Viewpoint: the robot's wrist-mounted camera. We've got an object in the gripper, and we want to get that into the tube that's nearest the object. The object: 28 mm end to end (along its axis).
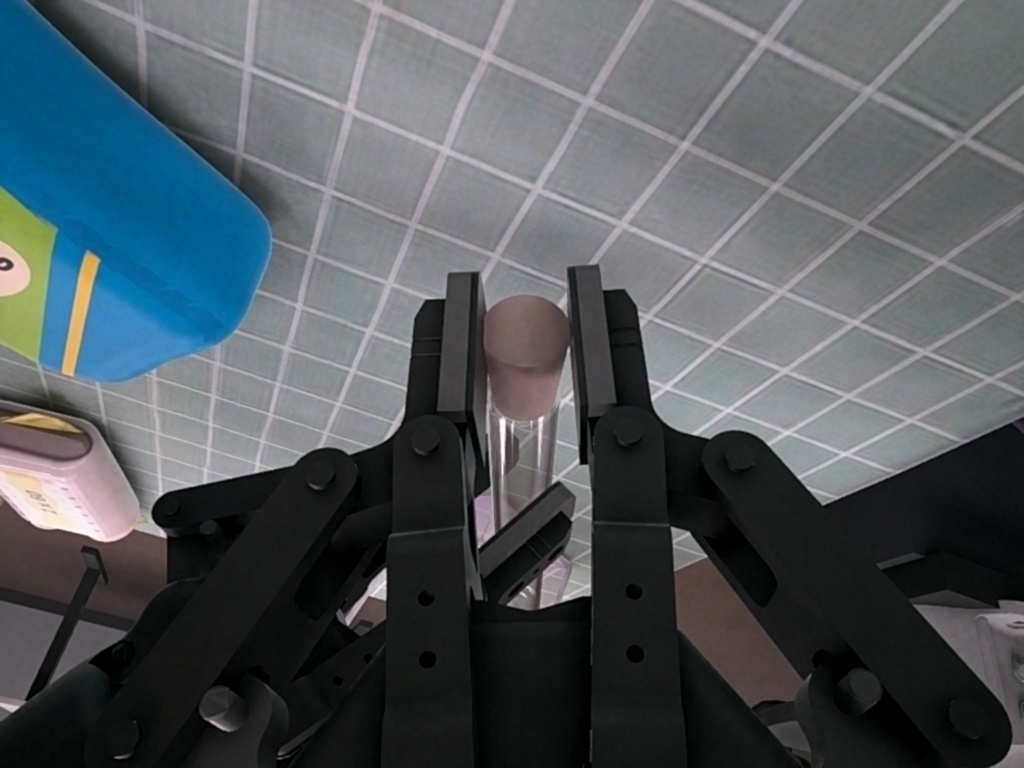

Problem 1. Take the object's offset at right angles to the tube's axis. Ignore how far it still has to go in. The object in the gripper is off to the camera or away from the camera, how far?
To the camera, 2.8 mm.
